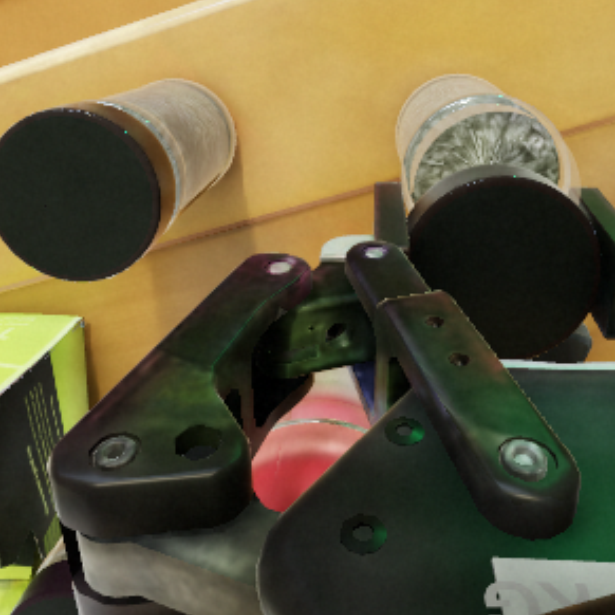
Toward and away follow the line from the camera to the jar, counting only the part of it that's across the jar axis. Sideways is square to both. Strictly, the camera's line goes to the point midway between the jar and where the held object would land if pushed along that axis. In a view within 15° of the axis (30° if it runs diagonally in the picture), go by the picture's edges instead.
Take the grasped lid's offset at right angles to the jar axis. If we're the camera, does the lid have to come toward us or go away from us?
toward us
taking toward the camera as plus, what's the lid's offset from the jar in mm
-12.1 mm
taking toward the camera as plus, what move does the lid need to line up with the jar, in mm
+12.1 mm
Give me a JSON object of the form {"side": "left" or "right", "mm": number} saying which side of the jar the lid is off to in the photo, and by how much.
{"side": "left", "mm": 8.0}
